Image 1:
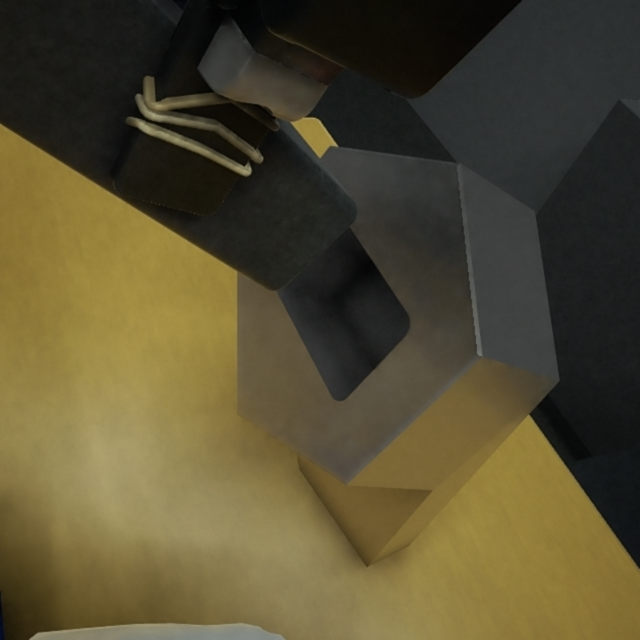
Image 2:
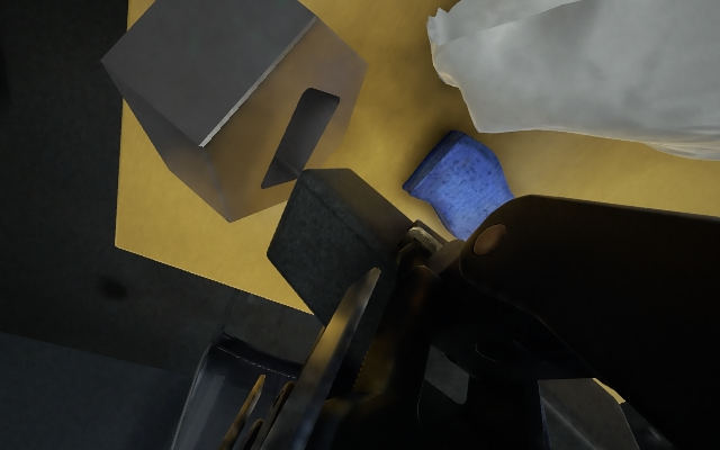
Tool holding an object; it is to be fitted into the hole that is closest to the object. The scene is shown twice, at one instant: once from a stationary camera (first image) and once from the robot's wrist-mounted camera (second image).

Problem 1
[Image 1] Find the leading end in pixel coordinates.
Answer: (280, 200)
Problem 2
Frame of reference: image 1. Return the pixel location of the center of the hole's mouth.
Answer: (335, 301)
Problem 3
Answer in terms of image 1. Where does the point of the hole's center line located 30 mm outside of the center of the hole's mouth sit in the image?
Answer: (257, 275)
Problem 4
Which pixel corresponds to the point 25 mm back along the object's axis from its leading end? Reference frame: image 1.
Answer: (224, 154)
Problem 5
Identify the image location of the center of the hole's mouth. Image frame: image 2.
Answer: (301, 143)
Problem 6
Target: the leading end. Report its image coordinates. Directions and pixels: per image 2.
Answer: (304, 209)
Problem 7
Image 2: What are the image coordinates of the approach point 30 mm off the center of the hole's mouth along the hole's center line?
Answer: (348, 182)
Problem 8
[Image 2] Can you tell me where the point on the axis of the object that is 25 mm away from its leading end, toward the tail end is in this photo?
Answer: (340, 246)
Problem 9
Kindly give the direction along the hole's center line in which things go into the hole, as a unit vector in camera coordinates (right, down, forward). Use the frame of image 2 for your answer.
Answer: [-0.76, -0.65, 0.05]
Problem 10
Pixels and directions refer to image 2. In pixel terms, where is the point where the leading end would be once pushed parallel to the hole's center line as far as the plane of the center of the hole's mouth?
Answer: (267, 177)
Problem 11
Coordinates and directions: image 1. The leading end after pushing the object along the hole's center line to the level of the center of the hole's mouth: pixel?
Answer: (338, 226)
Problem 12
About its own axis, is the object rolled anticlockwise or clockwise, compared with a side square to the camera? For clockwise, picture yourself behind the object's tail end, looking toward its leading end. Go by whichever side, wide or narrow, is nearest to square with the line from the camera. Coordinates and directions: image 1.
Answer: Clockwise
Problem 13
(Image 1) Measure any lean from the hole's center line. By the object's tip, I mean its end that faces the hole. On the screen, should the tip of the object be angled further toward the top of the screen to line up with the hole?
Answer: Yes
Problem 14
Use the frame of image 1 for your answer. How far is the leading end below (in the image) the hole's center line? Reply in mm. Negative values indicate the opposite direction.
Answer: -20.6
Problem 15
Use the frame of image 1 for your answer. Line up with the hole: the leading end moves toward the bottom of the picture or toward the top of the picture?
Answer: Down
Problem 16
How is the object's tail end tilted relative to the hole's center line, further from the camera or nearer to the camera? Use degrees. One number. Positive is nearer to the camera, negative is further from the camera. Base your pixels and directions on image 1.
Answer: 10
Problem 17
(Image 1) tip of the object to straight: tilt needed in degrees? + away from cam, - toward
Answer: -10°
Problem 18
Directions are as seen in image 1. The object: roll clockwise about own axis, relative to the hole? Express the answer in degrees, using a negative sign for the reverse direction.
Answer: -2
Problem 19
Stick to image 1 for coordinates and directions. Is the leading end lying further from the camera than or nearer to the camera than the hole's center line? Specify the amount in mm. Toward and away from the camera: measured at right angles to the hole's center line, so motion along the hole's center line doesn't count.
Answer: 10.4 mm further
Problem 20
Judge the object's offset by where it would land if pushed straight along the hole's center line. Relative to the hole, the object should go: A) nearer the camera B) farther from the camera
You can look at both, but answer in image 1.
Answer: A
